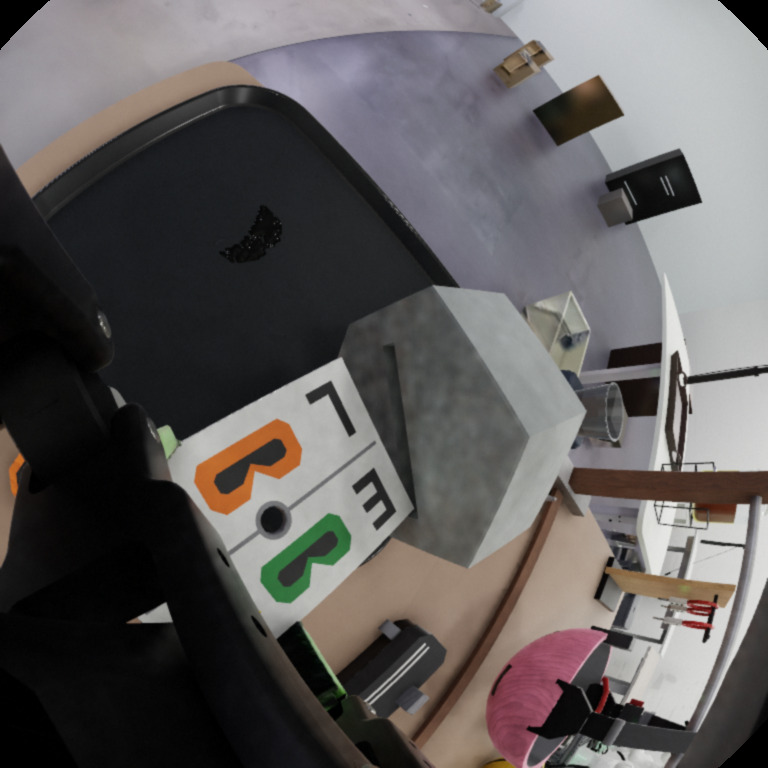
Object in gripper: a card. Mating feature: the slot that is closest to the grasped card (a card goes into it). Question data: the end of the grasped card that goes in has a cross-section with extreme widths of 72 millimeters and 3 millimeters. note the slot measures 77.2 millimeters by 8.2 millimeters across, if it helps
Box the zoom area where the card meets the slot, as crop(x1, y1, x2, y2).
crop(110, 260, 480, 630)
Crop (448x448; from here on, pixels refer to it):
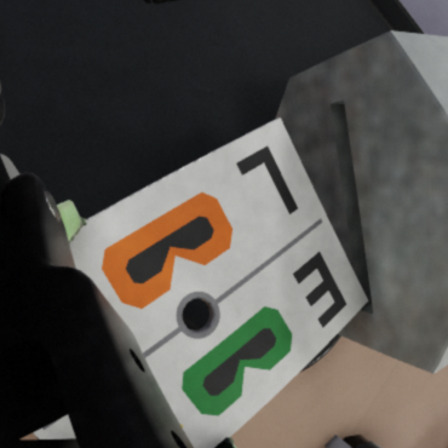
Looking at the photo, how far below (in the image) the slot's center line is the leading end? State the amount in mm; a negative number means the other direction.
0
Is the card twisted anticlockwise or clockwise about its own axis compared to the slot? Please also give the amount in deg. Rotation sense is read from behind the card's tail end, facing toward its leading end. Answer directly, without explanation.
Anticlockwise, 3°
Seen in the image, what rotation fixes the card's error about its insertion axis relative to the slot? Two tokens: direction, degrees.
clockwise 3
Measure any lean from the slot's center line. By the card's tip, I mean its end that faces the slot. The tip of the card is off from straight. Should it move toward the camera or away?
toward
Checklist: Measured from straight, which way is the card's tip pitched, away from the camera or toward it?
The tip is pitched 8° away from the camera.
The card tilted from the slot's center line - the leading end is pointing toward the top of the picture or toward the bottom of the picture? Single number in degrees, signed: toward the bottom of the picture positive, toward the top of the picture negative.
-20
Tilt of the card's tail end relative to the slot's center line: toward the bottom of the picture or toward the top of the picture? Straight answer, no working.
Down
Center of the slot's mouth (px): (352, 210)
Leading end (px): (324, 215)
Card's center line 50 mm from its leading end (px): (210, 304)
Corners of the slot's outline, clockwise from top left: (330, 103), (343, 99), (373, 314), (359, 309)
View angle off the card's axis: 53°
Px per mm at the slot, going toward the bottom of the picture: 2.8
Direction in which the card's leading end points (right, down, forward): [0.61, -0.40, 0.68]
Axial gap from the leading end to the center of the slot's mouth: 12 mm
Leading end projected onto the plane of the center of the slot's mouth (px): (352, 209)
